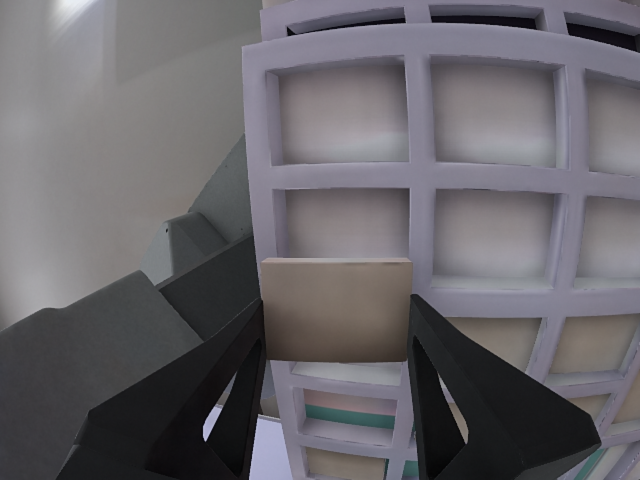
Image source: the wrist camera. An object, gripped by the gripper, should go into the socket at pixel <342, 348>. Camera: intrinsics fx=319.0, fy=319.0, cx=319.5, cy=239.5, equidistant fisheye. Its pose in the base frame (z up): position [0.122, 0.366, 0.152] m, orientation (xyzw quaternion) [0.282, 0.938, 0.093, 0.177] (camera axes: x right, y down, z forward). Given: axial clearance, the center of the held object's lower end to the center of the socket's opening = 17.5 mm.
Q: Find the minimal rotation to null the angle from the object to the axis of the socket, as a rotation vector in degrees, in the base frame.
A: [-2, 16, 0]
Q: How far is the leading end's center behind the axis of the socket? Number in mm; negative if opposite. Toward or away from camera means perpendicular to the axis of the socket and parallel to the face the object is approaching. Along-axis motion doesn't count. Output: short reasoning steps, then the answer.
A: Leading end at (336, 306), socket at (342, 348)
Gap along the axis ≈ 17.5 mm
Pushed straight in, it lands at (346, 287)
Its miss has a component of 57.5 px toward the viewer
Scale that way ≈ 1.88 px/mm
Offset = 57.5 / 1.88 = 30.6 mm
=> -30.6
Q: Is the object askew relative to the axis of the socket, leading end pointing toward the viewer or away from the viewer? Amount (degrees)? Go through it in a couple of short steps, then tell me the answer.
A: If it were straight, the object would be seen about 31° from end-on
It's seen about 18° from end-on
Its rear end leans 31 - 18 = 13° toward the viewer, so its leading end points away from the viewer
=> Away, 13°
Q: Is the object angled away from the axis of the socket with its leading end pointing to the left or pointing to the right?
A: Left
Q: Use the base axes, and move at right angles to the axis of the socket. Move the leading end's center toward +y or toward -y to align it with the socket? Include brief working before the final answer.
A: Move to the right ≈ 9.3 mm, along [-0.59, 0.81, 0.00]
Move away from the viewer ≈ 30.6 mm, along [0.81, 0.59, 0.00]
y: 9.3 × 0.81 + 30.6 × 0.59 = 25.6 mm
=> +y
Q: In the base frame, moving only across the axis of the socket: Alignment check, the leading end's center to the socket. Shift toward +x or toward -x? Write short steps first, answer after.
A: Move to the right ≈ 9.3 mm, along [-0.59, 0.81, 0.00]
Move away from the viewer ≈ 30.6 mm, along [0.81, 0.59, 0.00]
x: 9.3 × -0.59 + 30.6 × 0.81 = 19.3 mm
=> +x
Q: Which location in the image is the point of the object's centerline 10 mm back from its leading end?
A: (336, 315)
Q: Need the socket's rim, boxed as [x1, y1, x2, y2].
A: [282, 305, 406, 386]
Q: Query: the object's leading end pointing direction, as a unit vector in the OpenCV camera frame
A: [0.08, -0.10, 0.99]
